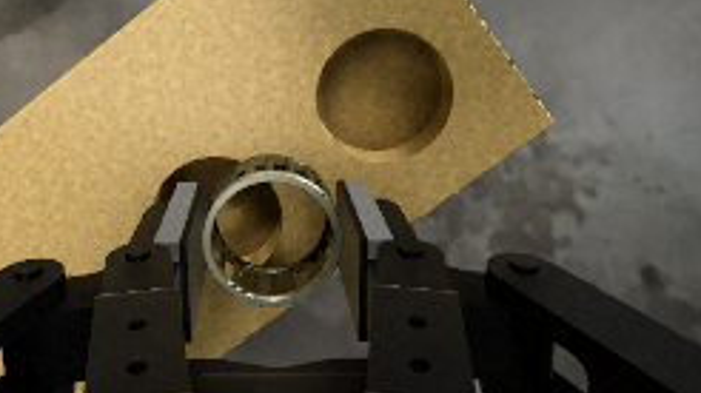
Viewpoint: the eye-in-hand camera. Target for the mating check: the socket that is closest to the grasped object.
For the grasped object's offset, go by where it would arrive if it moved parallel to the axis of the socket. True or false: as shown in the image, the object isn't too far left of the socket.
True

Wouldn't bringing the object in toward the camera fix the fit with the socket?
No

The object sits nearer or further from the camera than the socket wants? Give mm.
Nearer, 3.3 mm.
